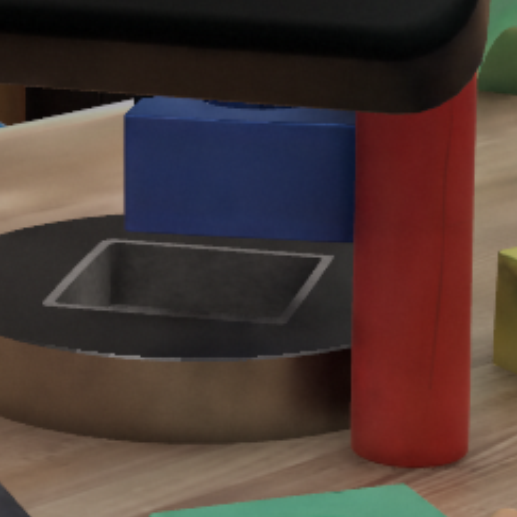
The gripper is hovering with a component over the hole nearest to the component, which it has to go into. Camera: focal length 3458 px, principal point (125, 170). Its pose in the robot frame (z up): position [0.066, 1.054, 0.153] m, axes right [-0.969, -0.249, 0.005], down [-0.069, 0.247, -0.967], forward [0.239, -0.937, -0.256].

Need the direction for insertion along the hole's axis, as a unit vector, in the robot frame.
[0.00, 0.00, -1.00]

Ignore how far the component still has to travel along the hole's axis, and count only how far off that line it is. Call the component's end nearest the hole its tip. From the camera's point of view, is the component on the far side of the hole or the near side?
The near side

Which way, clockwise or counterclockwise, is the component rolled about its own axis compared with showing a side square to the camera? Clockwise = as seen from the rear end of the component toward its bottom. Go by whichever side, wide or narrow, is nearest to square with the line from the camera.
clockwise

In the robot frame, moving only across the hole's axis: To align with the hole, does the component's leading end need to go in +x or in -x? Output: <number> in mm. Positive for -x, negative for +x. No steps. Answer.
-31.0

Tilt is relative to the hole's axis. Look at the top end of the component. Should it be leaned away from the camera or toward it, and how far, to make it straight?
Toward the camera, 3 degrees

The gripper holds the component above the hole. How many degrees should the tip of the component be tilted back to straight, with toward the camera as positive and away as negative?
-3°

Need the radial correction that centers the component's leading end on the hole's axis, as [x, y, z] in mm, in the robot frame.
[31.0, -33.7, 0.0]

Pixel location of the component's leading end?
(260, 212)

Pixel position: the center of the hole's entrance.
(190, 279)

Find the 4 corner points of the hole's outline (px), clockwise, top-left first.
(110, 241), (323, 257), (277, 321), (51, 303)

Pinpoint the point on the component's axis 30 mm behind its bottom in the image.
(260, 122)

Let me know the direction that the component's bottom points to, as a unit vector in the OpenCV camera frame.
[0.00, 0.98, 0.21]

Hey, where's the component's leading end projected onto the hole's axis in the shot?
(191, 179)
